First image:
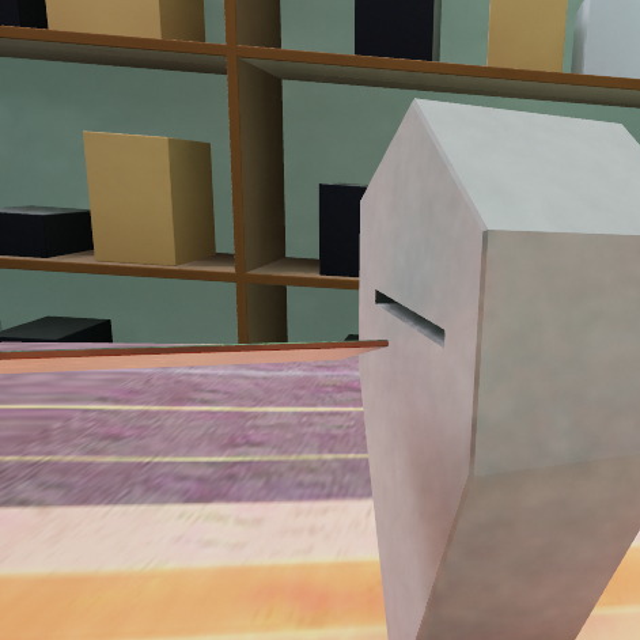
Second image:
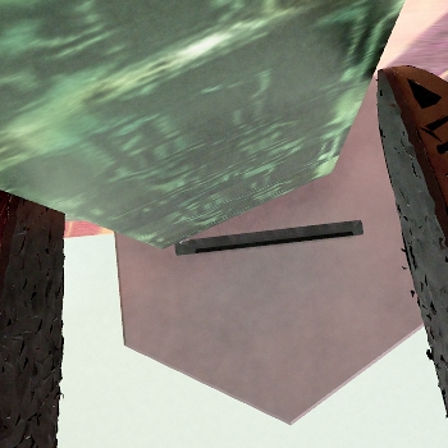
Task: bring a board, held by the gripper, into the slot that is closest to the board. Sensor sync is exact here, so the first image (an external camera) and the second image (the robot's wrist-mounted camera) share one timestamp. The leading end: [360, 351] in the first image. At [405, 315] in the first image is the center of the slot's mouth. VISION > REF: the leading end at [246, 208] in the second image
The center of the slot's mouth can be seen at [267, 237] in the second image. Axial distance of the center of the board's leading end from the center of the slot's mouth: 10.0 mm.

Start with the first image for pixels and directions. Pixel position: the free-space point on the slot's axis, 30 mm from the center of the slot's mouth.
[246, 318]
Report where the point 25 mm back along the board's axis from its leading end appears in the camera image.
[220, 356]
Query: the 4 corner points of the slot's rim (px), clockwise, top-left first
[375, 288], [445, 330], [444, 348], [375, 303]
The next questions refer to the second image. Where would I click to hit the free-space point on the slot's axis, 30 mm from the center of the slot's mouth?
[260, 228]
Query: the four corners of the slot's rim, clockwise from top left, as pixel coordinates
[174, 241], [361, 219], [363, 234], [175, 255]
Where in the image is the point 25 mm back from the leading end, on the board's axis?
[240, 195]
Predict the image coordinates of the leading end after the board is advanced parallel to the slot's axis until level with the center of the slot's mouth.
[249, 212]
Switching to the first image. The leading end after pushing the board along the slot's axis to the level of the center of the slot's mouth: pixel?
[410, 348]
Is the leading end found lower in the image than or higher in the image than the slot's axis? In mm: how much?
Lower, 7 mm
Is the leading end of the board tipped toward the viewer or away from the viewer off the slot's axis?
Toward
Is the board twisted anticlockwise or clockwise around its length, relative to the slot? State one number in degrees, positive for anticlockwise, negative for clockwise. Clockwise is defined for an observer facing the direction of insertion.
+17.9
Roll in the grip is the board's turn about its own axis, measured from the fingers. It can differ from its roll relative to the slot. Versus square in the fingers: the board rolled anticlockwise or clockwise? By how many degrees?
Anticlockwise, 17.9°
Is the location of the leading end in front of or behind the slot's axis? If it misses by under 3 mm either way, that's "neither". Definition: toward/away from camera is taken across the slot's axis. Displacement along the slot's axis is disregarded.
neither
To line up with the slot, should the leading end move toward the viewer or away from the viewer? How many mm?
Away, 2 mm
